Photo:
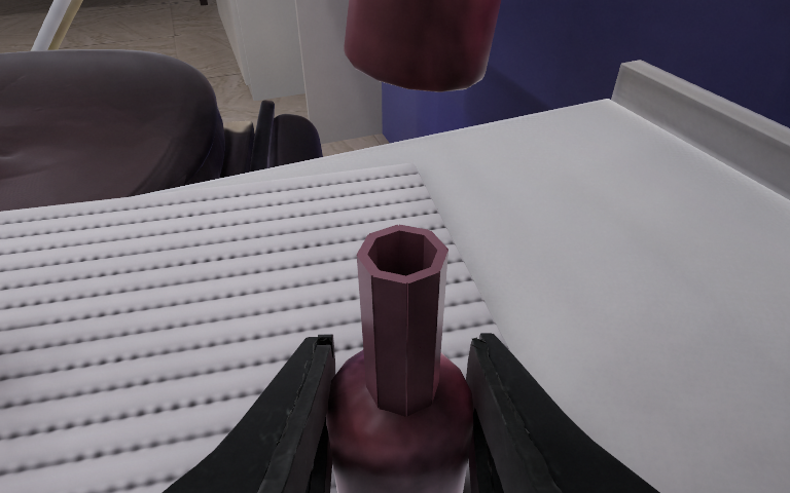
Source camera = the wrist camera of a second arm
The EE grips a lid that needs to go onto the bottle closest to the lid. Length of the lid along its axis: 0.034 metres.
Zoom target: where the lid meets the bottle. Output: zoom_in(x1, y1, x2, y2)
zoom_in(230, 0, 720, 490)
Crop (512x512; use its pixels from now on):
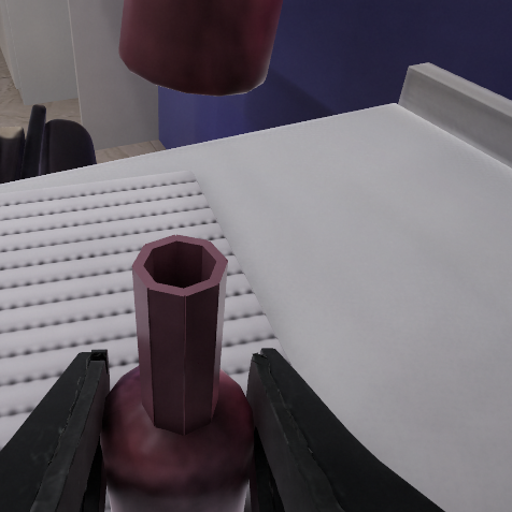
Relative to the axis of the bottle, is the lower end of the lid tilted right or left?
left
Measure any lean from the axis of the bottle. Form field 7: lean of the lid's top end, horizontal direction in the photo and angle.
Right, 8°
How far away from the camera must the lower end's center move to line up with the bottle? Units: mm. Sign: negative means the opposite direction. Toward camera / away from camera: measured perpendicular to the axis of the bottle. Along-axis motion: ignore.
-4.8
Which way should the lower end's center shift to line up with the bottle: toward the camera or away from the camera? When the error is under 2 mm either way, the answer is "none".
toward
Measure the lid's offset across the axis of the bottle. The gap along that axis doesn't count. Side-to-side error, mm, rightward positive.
0.9 mm
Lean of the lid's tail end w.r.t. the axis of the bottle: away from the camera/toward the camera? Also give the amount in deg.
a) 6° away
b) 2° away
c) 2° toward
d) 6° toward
b
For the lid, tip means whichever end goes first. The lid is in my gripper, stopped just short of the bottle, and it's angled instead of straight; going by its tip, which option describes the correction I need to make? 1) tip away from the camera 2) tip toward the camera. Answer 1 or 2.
1
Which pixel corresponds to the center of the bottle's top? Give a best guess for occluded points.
[180, 263]
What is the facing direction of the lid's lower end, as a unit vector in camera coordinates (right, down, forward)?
[-0.14, 0.78, 0.60]
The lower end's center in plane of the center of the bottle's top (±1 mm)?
no
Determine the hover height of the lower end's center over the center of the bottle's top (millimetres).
23.5 mm
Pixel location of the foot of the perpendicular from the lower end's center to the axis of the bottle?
[182, 87]
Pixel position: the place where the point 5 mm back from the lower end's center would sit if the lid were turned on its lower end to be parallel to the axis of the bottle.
[193, 21]
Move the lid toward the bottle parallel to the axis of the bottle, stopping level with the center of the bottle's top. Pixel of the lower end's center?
[187, 240]
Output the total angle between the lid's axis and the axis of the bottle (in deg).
8°
